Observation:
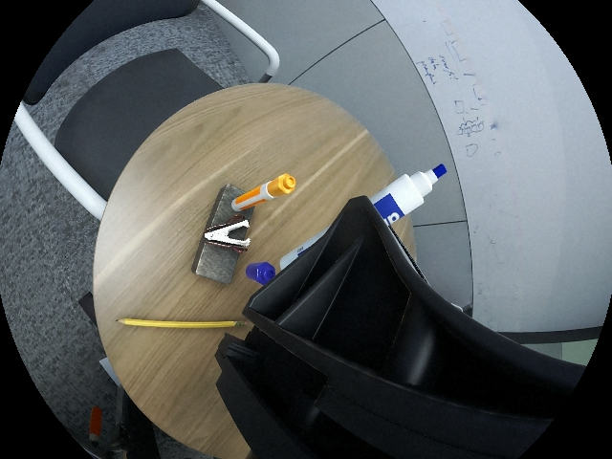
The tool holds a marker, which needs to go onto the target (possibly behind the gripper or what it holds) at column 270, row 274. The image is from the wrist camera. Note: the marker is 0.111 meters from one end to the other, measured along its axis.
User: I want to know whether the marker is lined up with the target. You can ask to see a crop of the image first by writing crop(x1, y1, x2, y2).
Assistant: crop(240, 220, 340, 320)
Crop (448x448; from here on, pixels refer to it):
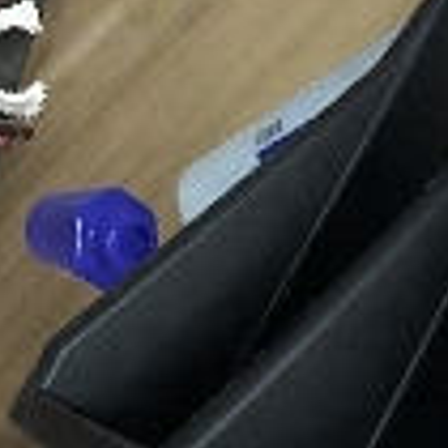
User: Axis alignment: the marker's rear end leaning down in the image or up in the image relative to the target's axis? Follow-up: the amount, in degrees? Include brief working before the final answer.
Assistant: Leading end at (221, 216)
10 mm back along its center line: (268, 188)
If it were straight, that would be at (263, 220)
The difference has a component of 33.6 px up in the image
At about 7.01 px/mm, that's 33.6 / 7.01 = 4.8 mm
Its rear end leans asin(4.8 / 10) = 29° that way, so its leading end points down in the image
Answer: 29 deg up
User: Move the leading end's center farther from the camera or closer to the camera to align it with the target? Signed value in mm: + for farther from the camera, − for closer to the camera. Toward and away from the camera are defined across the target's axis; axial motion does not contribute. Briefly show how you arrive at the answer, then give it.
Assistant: Leading end at (221, 216), target at (134, 244)
Gap along the axis ≈ 30.5 mm
Pushed straight on, it lands at (116, 206)
Its miss has a component of 22.3 px closer to the camera
Scale that way ≈ 4.85 px/mm
Offset = 22.3 / 4.85 = 4.6 mm
Answer: 4.6
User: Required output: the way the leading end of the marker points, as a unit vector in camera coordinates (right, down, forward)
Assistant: [-0.72, 0.51, 0.47]
